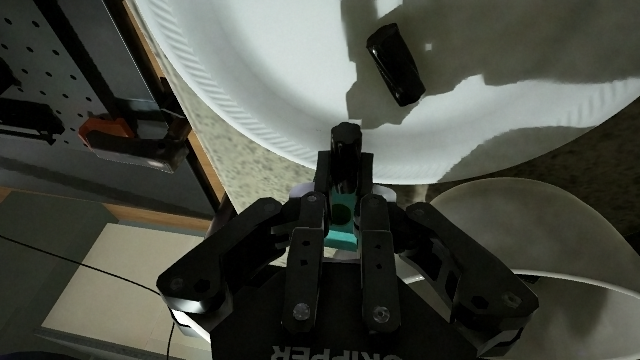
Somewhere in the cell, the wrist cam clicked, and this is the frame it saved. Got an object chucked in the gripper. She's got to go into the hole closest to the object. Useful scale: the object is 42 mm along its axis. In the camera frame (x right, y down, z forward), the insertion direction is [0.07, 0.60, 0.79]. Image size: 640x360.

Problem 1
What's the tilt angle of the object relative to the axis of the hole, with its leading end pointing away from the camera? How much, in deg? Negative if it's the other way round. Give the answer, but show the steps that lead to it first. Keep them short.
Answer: Leading end at [344, 185]
30 mm back along its center line: [344, 148]
If it were straight, that would be at [344, 150]
The difference has a component of 2.8 px away from the camera
At about 1.44 px/mm, that's 2.8 / 1.44 = 1.9 mm
Its back end leans asin(1.9 / 30) = 4° that way, so its leading end points towards the camera
Answer: -4

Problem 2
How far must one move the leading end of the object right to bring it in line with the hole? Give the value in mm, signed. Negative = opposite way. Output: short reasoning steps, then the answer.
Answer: Leading end at [344, 185], hole at [339, 214]
Gap along the axis ≈ 37.9 mm
Pushed straight in, it lands at [345, 219]
Its miss has a component of 6.4 px right
Scale that way ≈ 1.5 px/mm
Offset = 6.4 / 1.5 = 4.3 mm
Answer: -4.3

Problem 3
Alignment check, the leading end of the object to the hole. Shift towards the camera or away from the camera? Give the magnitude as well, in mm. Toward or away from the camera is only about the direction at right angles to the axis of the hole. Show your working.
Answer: Leading end at [344, 185], hole at [339, 214]
Gap along the axis ≈ 37.9 mm
Pushed straight in, it lands at [345, 219]
Its miss has a component of 5.2 px towards the camera
Scale that way ≈ 1.28 px/mm
Offset = 5.2 / 1.28 = 4.1 mm
Answer: Away, 4.1 mm

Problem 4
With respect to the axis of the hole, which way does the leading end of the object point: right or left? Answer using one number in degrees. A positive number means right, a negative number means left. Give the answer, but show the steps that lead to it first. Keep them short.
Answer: Leading end at [344, 185]
30 mm back along its center line: [344, 148]
If it were straight, that would be at [344, 150]
The difference has a component of 0.7 px right
At about 1.94 px/mm, that's 0.7 / 1.94 = 0.4 mm
Its back end leans asin(0.4 / 30) = 1° that way, so its leading end points left
Answer: -1
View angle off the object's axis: 40°
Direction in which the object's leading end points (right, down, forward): [0.06, 0.65, 0.75]
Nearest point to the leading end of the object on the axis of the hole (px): [337, 180]
